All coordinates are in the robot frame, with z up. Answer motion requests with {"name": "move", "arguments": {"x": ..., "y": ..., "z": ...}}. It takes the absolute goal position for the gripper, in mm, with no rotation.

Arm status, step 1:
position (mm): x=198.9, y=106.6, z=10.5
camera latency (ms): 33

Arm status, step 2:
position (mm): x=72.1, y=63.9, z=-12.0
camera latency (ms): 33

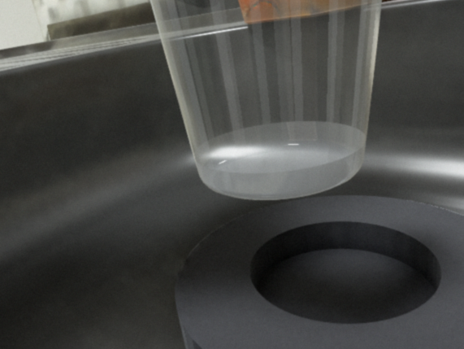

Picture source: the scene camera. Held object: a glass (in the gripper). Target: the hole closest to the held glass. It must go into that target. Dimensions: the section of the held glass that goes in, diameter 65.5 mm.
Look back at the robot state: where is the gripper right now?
x=72.1, y=63.9, z=-12.0
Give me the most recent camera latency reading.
33 ms
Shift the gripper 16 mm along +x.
{"name": "move", "arguments": {"x": 88.1, "y": 63.9, "z": -12.0}}
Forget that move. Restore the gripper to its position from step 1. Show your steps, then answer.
Now at x=72.1, y=63.9, z=-12.0
Move by x=126.8, y=42.7, z=22.5
x: 72.1 + 126.8 = 198.9
y: 63.9 + 42.7 = 106.6
z: -12.0 + 22.5 = 10.5
Answer: {"name": "move", "arguments": {"x": 198.9, "y": 106.6, "z": 10.5}}
